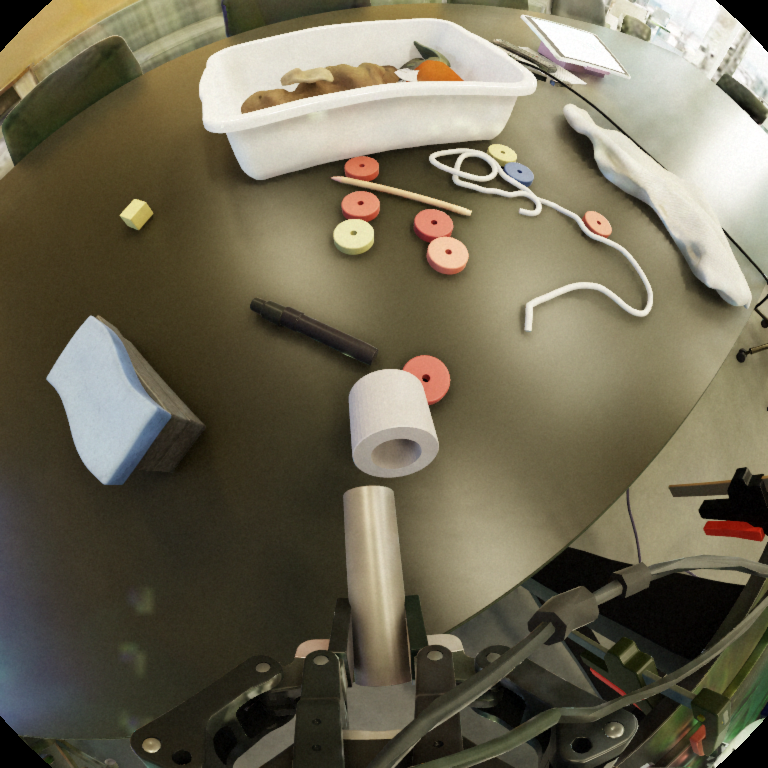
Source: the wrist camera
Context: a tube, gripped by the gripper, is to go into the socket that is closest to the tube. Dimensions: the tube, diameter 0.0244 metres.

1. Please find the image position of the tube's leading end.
[368, 494]
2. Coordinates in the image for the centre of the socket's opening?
[396, 454]
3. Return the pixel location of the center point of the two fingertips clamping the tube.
[379, 613]
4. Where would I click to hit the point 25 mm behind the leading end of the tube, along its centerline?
[372, 544]
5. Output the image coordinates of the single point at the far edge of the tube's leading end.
[370, 502]
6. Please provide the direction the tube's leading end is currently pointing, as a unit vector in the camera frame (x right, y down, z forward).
[-0.09, -0.78, 0.62]
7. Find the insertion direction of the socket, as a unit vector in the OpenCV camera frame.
[-0.11, -0.68, 0.73]
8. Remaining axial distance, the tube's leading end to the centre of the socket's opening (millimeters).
23.8 mm
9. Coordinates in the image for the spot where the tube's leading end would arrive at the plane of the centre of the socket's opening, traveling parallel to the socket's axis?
[364, 455]
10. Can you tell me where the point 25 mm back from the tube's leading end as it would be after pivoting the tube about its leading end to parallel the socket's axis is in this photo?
[373, 542]
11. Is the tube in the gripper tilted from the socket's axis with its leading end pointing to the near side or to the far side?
Near side
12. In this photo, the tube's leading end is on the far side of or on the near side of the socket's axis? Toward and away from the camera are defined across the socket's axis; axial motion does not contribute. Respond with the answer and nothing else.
Near side
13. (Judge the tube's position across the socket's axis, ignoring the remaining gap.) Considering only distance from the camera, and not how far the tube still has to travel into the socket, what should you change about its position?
Move it farther from the camera
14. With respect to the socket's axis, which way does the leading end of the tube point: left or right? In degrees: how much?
Right, 2 degrees
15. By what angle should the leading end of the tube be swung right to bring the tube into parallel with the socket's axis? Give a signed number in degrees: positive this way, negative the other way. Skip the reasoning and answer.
-2
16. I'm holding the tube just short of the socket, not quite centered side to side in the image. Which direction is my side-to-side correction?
Rightward.
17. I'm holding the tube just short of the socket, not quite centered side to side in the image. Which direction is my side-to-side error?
Leftward.
